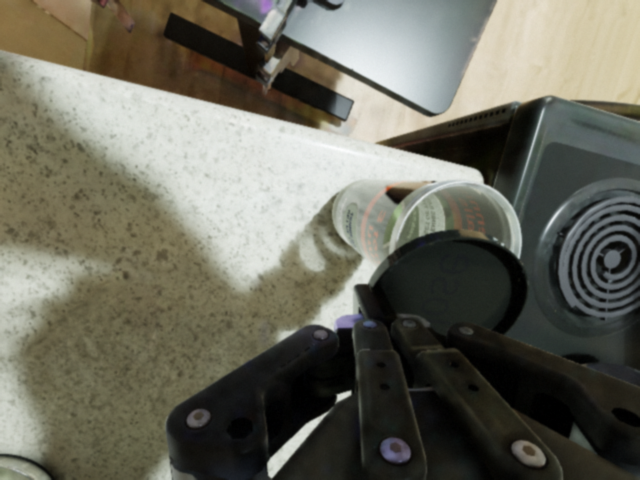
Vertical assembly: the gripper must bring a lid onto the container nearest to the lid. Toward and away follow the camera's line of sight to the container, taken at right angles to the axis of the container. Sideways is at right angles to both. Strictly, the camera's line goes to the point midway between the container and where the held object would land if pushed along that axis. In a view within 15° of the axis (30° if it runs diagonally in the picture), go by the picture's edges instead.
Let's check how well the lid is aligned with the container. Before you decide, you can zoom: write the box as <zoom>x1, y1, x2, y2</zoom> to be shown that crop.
<zoom>200, 60, 570, 430</zoom>
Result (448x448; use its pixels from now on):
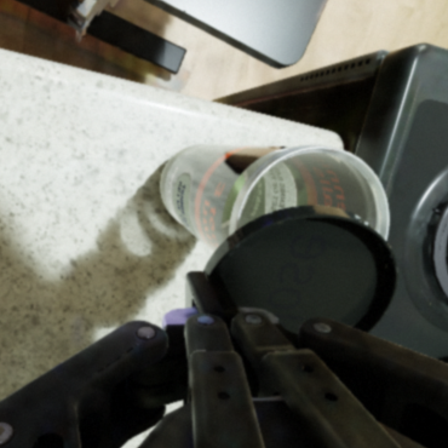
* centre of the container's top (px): (314, 230)
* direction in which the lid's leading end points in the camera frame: [-0.04, -0.50, 0.87]
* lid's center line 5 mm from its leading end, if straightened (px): (297, 291)
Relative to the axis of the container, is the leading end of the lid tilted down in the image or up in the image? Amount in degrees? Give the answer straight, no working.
20° up
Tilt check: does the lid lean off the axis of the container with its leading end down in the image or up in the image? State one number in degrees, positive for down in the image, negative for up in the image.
-20
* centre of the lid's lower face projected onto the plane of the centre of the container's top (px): (269, 271)
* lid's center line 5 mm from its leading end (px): (295, 295)
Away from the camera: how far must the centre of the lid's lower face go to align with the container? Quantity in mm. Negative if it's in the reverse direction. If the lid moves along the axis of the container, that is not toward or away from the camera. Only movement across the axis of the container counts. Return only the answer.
9.2
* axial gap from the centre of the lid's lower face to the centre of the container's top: 20.9 mm
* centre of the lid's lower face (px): (291, 287)
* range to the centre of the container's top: 20.8 cm
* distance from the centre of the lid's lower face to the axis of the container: 27.5 mm
